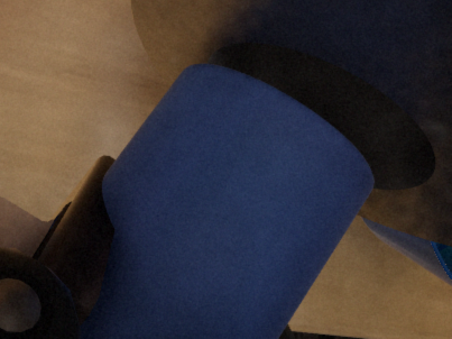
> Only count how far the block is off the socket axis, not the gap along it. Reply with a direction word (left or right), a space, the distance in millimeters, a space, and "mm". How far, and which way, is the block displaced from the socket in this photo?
left 4.1 mm
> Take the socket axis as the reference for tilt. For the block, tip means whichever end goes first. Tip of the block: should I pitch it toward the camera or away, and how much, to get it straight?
Away, 5°
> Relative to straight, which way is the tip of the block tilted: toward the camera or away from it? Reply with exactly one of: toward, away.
toward
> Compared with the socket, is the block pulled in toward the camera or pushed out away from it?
Pushed out
